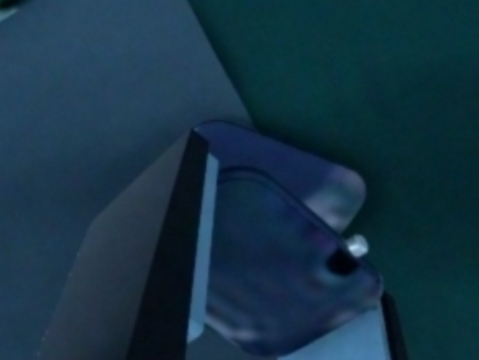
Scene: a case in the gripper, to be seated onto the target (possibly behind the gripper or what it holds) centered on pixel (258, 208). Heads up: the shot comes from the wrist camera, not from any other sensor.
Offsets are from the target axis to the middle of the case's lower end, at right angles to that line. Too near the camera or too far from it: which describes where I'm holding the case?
Too near the camera.
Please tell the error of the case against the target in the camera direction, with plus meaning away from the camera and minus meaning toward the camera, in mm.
-9.7 mm
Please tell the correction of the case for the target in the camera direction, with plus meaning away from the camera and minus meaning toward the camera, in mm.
+9.7 mm
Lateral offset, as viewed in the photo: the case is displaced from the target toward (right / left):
Right
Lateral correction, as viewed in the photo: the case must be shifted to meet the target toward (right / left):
Left
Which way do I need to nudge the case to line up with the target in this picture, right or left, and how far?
Left, 0.9 mm
